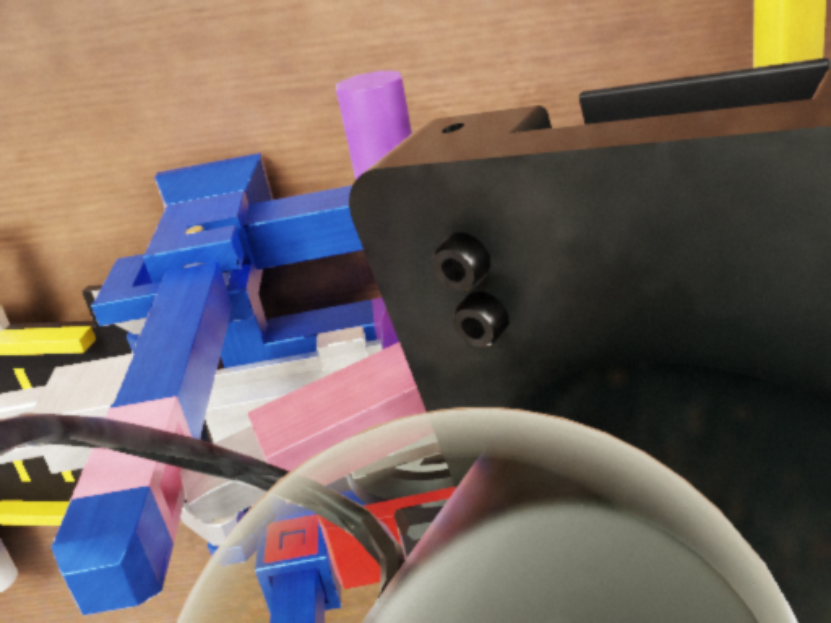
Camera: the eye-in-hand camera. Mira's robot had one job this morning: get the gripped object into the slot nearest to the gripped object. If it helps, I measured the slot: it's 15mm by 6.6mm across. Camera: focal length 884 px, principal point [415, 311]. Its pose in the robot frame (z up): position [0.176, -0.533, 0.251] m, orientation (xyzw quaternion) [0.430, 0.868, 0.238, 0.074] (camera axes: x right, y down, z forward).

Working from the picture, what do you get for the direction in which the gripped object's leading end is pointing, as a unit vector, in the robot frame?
[0.78, -0.55, 0.29]
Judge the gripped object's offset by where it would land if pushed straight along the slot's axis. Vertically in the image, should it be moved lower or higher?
Higher
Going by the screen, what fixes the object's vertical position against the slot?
Bring it higher
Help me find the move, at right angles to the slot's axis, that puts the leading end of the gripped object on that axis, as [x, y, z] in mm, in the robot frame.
[-1.4, -1.6, -4.9]
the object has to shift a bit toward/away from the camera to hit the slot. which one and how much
away, 3 mm
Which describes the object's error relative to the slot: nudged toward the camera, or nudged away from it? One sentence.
It's nudged toward the camera.
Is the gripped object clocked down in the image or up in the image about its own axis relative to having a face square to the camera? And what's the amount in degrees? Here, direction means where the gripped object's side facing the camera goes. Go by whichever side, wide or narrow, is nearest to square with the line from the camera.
Down, 35°
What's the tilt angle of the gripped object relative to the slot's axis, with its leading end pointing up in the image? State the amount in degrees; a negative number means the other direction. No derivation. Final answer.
-15
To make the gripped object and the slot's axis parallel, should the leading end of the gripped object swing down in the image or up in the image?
Up
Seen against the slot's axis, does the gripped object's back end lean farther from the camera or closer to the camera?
Farther
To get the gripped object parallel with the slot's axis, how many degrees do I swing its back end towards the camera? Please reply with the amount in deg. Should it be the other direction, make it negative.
10
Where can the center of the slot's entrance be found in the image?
[174, 467]
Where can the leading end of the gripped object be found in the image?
[187, 495]
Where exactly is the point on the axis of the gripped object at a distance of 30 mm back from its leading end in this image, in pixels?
[360, 412]
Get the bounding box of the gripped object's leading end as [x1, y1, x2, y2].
[177, 466, 197, 525]
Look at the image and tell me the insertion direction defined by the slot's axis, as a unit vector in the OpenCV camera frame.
[-0.98, 0.18, 0.02]
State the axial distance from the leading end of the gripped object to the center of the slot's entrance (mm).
2 mm
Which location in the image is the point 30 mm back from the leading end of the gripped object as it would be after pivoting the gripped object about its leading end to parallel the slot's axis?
[375, 460]
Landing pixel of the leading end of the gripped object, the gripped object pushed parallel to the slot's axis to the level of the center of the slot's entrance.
[173, 497]
